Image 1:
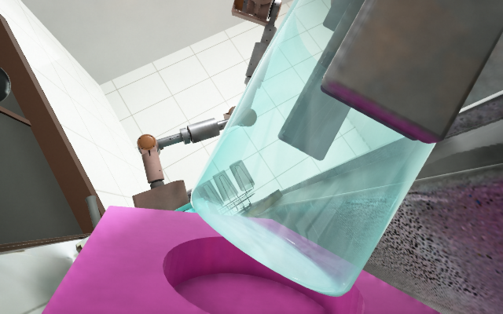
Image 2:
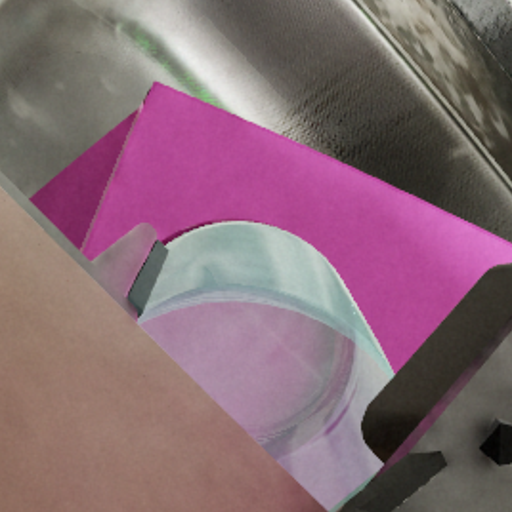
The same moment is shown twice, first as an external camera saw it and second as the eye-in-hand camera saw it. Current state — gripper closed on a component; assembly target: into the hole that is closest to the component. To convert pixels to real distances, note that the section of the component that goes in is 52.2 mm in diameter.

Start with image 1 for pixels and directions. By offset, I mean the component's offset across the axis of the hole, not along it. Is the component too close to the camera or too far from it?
Too close
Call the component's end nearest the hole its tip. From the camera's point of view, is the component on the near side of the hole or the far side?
The near side.
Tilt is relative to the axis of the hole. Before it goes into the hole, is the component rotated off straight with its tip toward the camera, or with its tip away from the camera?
It's rotated with its tip toward the camera.
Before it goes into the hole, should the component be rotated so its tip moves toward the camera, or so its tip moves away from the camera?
It should be rotated so its tip moves away from the camera.
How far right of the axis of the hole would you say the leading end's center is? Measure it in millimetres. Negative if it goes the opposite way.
-1
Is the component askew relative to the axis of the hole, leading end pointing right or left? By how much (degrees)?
left, 19°
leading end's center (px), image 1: x=262, y=240
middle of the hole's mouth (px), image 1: x=261, y=268
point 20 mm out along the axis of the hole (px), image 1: x=272, y=203
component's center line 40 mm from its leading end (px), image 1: x=326, y=125
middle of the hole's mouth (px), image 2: x=234, y=344
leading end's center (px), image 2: x=238, y=332
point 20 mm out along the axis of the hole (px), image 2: x=254, y=349
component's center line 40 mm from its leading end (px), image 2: x=236, y=401
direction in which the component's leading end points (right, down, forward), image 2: [-0.05, -0.38, 0.93]
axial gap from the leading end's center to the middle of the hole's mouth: 9 mm
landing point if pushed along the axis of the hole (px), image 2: x=229, y=331
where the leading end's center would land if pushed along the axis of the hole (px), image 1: x=257, y=271
